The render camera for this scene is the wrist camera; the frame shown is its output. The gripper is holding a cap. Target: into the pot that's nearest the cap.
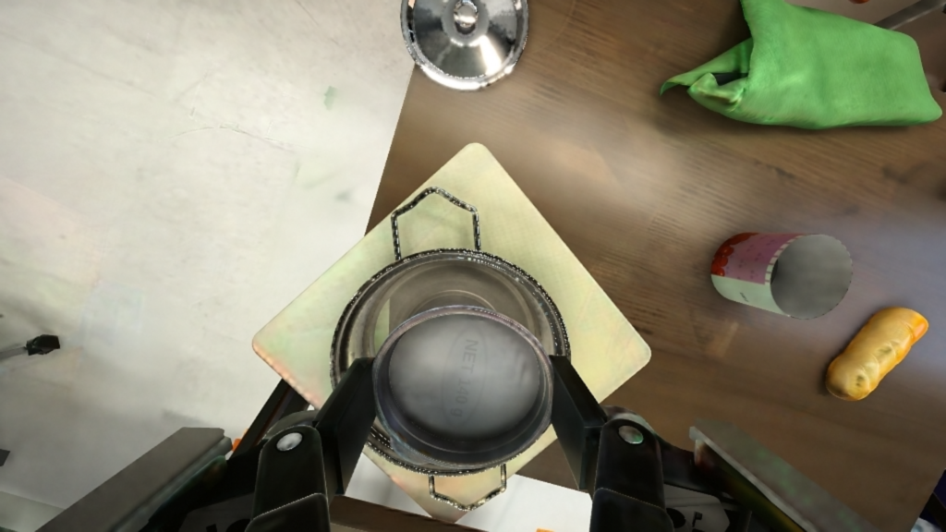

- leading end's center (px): (463, 379)
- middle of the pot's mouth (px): (452, 368)
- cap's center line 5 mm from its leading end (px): (462, 387)
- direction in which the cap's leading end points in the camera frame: [0.04, -0.25, 0.97]
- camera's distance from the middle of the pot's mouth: 13.5 cm
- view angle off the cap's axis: 35.0°
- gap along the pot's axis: 10.0 mm
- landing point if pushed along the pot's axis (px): (463, 367)
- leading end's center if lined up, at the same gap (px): (452, 380)
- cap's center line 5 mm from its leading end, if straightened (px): (464, 385)

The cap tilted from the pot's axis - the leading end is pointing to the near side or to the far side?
near side

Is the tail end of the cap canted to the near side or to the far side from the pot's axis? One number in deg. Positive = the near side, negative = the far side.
-7.0

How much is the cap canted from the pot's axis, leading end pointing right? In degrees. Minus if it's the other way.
+5.3

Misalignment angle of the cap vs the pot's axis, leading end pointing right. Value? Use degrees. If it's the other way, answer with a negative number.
+5.3
